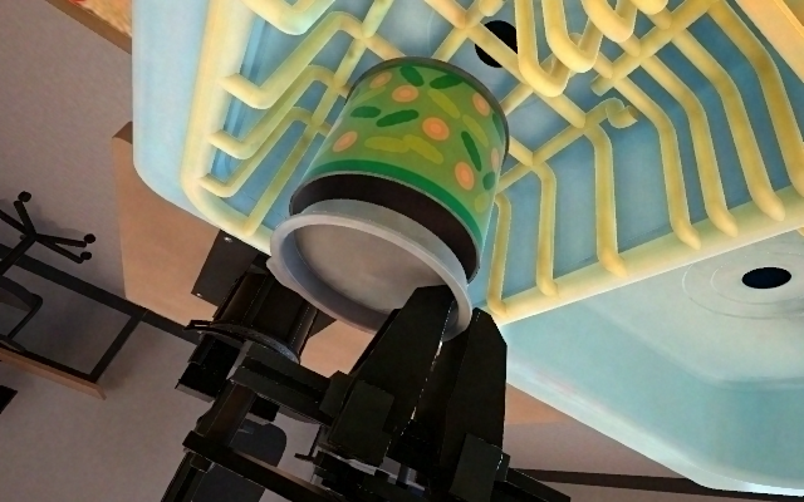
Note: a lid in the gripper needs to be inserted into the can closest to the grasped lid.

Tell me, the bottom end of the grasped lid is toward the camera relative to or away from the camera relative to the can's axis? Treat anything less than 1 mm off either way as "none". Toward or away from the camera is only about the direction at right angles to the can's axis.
Away
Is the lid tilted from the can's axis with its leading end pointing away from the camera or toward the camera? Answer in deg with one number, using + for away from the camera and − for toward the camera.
1
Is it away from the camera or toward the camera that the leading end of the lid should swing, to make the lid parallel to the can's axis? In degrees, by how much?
Toward, 1°
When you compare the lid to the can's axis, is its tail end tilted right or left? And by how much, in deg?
Left, 3°
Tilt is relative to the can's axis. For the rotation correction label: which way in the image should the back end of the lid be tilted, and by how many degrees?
Right, 3°
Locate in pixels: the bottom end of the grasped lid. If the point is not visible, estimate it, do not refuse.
x=378, y=264
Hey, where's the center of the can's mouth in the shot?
x=382, y=244
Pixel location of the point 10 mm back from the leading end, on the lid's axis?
x=366, y=289
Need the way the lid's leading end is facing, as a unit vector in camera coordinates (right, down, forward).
[0.33, -0.76, 0.56]
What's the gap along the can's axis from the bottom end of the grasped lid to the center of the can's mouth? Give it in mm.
5.3 mm
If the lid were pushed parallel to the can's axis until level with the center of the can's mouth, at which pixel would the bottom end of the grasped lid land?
x=383, y=251
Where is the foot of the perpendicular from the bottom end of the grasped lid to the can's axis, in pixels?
x=377, y=257
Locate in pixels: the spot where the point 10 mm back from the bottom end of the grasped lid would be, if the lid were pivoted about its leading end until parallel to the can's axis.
x=368, y=290
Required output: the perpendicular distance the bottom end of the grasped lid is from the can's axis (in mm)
4.1 mm
